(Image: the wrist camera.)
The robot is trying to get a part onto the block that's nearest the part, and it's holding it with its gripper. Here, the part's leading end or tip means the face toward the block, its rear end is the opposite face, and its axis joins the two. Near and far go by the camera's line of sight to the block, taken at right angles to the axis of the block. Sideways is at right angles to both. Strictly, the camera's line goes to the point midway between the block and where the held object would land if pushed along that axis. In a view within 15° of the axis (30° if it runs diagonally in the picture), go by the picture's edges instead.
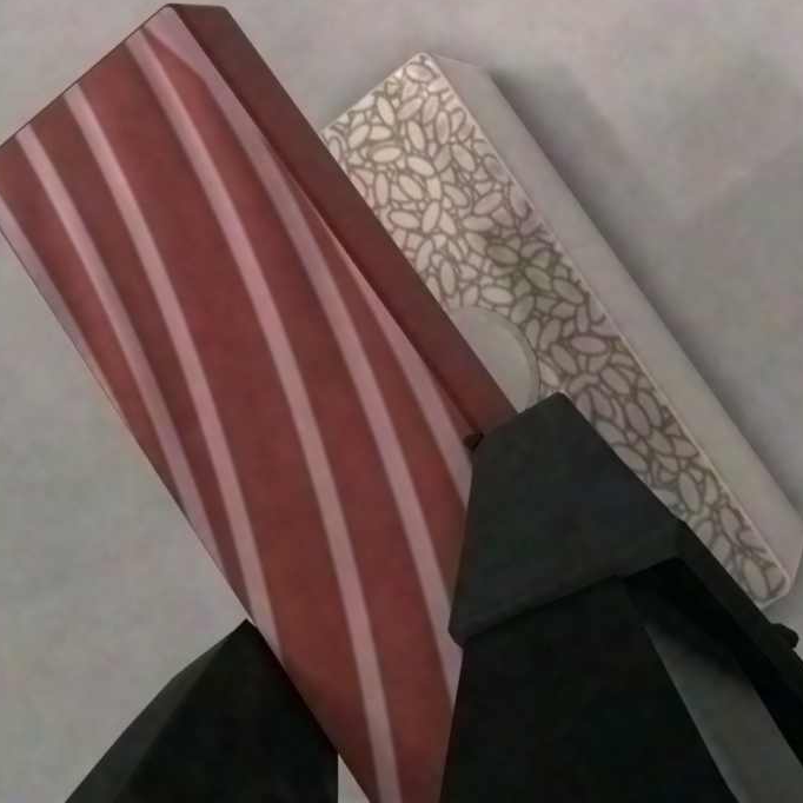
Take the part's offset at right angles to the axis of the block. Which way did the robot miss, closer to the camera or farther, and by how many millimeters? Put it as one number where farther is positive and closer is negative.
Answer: -5 mm

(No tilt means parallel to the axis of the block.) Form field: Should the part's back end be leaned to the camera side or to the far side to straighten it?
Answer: The back end should be leaned 2° to the far side.

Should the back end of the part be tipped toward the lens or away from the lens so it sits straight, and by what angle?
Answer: Away from the lens, 2°

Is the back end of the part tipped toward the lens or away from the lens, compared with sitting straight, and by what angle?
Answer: Toward the lens, 2°

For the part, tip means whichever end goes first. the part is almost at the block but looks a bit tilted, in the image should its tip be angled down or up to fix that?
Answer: its tip should be angled down.
